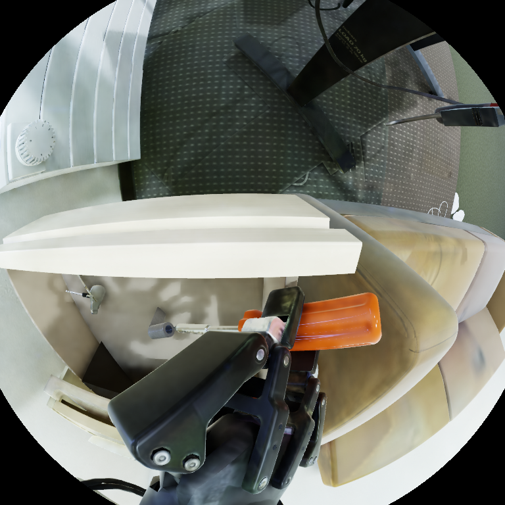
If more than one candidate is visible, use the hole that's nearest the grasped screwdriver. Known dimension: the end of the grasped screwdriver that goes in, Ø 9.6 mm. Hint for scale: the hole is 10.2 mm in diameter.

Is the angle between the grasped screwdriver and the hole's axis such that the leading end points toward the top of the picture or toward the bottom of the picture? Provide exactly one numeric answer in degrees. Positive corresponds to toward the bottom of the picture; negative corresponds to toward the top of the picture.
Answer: -8.3

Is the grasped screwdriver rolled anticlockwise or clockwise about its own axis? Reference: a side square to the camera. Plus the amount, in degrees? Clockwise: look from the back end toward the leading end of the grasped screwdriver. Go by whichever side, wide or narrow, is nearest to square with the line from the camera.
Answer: Hard to tell from this view: probably between 4.0° anticlockwise and 41.0° anticlockwise. I'd look again from closer, or from another side.

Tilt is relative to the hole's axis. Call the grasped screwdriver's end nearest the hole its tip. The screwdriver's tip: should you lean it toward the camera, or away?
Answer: toward

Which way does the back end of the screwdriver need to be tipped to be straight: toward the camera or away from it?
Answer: The back end needs to be tipped away from the camera.

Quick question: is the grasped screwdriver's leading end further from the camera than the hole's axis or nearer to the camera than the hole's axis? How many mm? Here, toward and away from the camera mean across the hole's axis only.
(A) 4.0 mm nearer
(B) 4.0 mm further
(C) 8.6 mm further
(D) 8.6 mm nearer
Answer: A

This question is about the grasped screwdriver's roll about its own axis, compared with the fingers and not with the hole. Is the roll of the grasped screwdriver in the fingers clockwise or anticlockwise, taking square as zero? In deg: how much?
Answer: Can't tell exactly from this view: somewhere between 42.0° clockwise and 5.0° clockwise. A closer look or another angle would help.

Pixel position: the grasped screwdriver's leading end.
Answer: (173, 327)

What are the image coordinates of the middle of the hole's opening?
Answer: (168, 329)

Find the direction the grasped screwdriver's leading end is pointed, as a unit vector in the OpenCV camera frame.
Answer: [-0.80, 0.24, 0.55]

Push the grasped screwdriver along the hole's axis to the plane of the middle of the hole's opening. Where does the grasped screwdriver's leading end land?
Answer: (166, 329)
